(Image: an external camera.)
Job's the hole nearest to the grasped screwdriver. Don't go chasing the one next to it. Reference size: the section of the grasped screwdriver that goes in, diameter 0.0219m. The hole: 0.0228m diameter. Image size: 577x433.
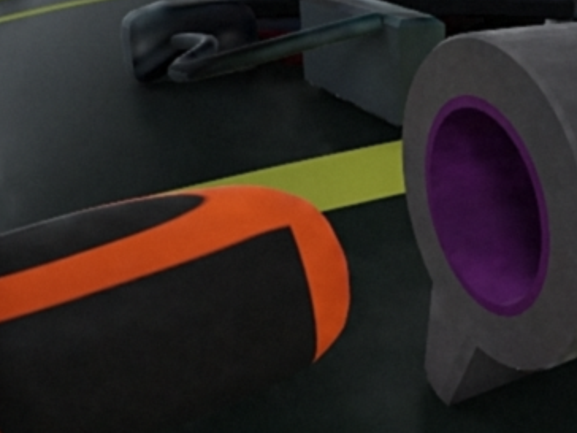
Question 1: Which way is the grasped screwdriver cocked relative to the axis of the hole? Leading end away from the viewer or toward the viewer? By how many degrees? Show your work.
Leading end at x=345, y=259
30 mm back along its center line: x=60, y=339
If it were straight, that would be at x=60, y=340
The difference has a component of 0.2 px away from the viewer
At about 0.87 px/mm, that's 0.2 / 0.87 = 0.2 mm
Its back end leans asin(0.2 / 30) = 0° that way
Answer: 0°

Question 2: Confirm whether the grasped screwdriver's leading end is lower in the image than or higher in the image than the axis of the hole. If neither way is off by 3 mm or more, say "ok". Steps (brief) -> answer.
Leading end at x=345, y=259, hole at x=480, y=207
Gap along the axis ≈ 16.7 mm
Pushed straight in, it lands at x=481, y=222
Its miss has a component of 14.3 px toward the bottom of the picture
Scale that way ≈ 8.88 px/mm
Offset = 14.3 / 8.88 = 1.6 mm
Answer: ok

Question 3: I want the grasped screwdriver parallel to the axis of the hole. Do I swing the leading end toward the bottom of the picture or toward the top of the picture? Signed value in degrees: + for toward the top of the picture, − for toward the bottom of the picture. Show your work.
Leading end at x=345, y=259
30 mm back along its center line: x=60, y=339
If it were straight, that would be at x=60, y=340
The difference has a component of 0.4 px toward the top of the picture
At about 10.6 px/mm, that's 0.4 / 10.6 = 0.0 mm
Its back end leans asin(0.0 / 30) = 0° that way
Answer: 0

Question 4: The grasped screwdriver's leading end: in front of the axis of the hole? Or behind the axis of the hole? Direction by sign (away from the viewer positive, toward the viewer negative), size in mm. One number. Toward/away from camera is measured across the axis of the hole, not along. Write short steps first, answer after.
Leading end at x=345, y=259, hole at x=480, y=207
Gap along the axis ≈ 16.7 mm
Pushed straight in, it lands at x=481, y=222
Its miss has a component of 2.4 px away from the viewer
Scale that way ≈ 4.4 px/mm
Offset = 2.4 / 4.4 = 0.5 mm
Answer: 0.5

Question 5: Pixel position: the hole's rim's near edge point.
x=535, y=192

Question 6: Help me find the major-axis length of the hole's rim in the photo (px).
204

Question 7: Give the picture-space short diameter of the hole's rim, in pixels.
102

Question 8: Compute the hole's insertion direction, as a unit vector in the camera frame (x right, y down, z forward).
[0.87, -0.26, 0.42]

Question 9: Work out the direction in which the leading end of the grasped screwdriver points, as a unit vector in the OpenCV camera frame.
[0.87, -0.26, 0.42]
